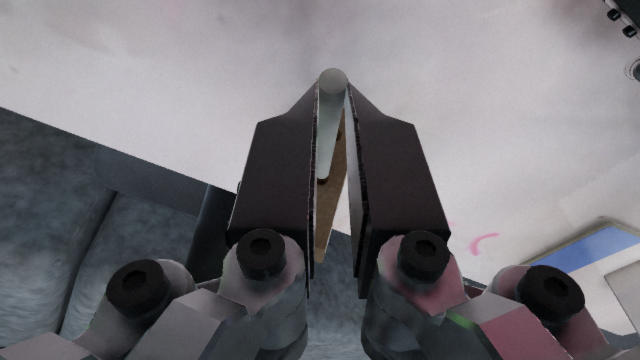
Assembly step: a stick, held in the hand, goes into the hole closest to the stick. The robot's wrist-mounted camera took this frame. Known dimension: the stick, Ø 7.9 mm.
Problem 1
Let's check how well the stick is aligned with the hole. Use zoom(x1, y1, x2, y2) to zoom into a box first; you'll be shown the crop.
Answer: zoom(280, 120, 380, 220)
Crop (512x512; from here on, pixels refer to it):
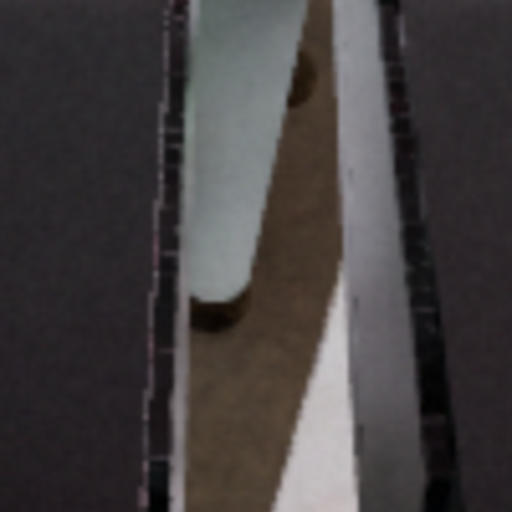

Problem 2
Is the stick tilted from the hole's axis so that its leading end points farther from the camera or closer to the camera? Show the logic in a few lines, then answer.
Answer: If it were straight, the stick would be seen about 29° from end-on
It's seen about 14° from end-on
Its rear end leans 29 - 14 = 15° closer to the camera, so its leading end points farther from the camera
Answer: farther
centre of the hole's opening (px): (209, 294)
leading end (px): (214, 269)
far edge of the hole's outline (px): (212, 257)
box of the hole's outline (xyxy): [166, 257, 251, 332]
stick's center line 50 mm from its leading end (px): (232, 127)
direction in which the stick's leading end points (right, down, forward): [-0.02, 0.21, 0.98]
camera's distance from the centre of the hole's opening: 19.5 cm
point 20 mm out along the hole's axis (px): (217, 204)
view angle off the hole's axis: 28°
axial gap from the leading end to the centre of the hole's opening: 6.3 mm
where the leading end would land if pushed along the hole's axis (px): (212, 295)
